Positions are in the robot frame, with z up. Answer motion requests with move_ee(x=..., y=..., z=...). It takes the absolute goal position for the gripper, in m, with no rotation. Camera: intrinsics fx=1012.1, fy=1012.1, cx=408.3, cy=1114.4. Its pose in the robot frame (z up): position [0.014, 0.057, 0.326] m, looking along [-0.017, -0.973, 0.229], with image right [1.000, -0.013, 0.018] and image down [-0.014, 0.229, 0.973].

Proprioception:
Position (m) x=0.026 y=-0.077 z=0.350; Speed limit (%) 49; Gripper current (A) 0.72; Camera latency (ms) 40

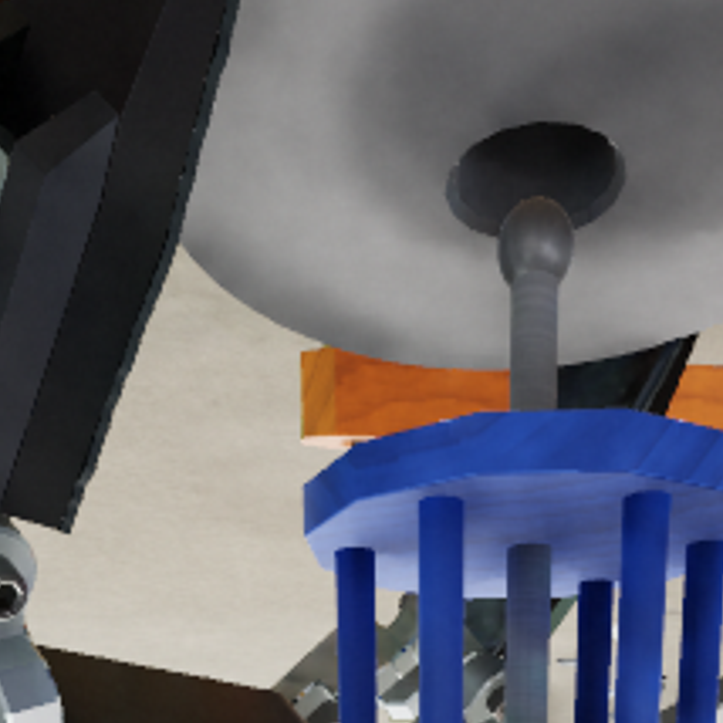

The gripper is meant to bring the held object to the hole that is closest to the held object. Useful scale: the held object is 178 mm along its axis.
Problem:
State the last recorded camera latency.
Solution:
40 ms
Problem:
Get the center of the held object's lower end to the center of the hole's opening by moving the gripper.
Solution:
move_ee(x=0.026, y=-0.079, z=0.347)
